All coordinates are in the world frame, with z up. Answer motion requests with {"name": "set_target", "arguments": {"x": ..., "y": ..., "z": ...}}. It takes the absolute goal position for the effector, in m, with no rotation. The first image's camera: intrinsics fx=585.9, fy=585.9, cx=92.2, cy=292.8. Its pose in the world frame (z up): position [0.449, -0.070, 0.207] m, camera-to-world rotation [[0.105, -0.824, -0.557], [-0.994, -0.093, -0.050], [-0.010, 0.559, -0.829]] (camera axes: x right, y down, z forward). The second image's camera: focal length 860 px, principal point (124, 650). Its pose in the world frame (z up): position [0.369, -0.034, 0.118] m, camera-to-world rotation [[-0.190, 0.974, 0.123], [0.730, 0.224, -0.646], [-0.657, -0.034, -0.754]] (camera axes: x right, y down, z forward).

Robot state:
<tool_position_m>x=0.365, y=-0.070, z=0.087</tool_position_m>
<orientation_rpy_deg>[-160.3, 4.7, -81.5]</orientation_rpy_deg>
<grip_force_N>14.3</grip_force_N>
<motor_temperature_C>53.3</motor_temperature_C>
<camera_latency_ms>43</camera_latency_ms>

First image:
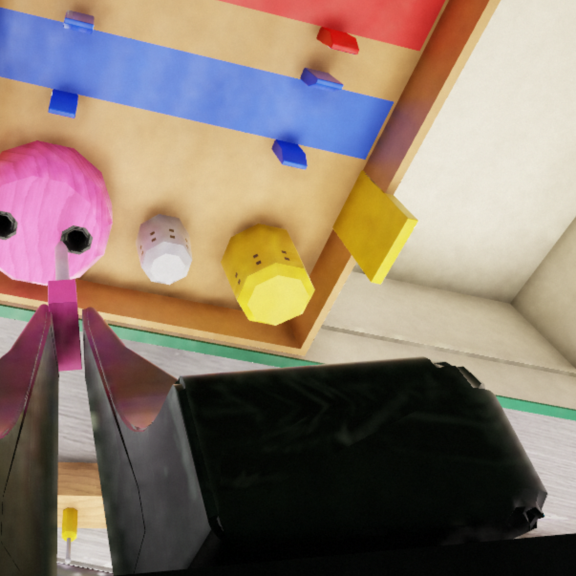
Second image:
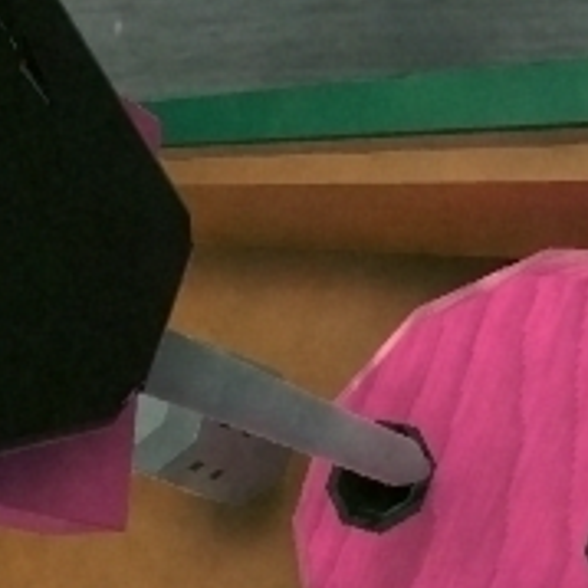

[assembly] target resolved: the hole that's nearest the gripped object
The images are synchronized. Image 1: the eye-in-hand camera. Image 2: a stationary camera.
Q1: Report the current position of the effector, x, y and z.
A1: x=0.365, y=-0.070, z=0.087

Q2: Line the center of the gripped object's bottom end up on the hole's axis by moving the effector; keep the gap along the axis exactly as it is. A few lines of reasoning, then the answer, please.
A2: Now at x=0.365, y=-0.070, z=0.087
Move by x=0.001, y=-0.005, z=0.000
x: 0.365 + 0.001 = 0.366
y: -0.070 - 0.005 = -0.075
z: 0.087 + 0.000 = 0.087
So: {"name": "set_target", "arguments": {"x": 0.366, "y": -0.075, "z": 0.087}}
